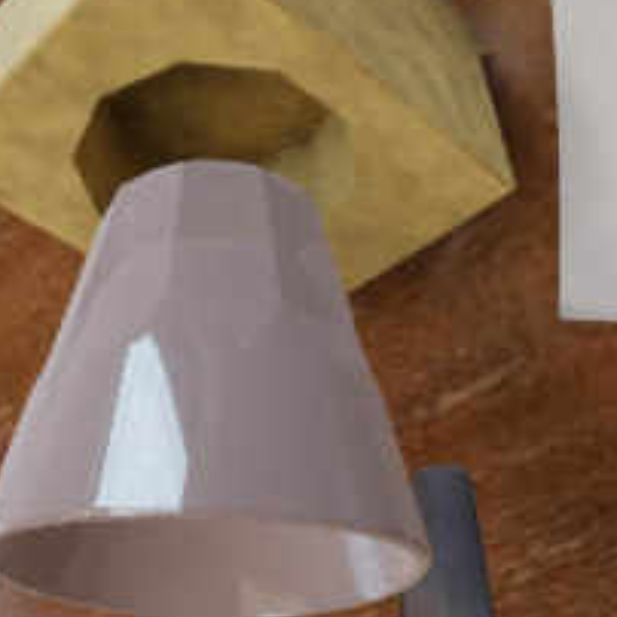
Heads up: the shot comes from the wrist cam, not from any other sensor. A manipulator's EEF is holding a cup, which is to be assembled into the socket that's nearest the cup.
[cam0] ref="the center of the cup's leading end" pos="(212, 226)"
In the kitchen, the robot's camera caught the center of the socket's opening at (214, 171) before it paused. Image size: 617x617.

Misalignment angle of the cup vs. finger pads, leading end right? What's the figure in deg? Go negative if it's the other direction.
1
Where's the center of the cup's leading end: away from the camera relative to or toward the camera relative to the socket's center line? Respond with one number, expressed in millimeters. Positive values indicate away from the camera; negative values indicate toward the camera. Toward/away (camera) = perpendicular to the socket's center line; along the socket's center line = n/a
2.0
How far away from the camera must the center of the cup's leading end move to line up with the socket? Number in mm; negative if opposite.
-2.0
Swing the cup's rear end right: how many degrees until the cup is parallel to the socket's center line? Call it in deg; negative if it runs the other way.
-1
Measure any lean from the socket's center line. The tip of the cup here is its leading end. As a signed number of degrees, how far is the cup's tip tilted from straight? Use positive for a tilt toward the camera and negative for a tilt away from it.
+5°
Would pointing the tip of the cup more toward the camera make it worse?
Yes
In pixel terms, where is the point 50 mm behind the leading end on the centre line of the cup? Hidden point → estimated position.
(203, 529)
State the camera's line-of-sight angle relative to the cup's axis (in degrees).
54°
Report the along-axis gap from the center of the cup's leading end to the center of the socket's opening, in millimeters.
10.4 mm
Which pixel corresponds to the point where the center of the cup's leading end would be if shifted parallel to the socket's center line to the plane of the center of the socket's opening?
(215, 180)
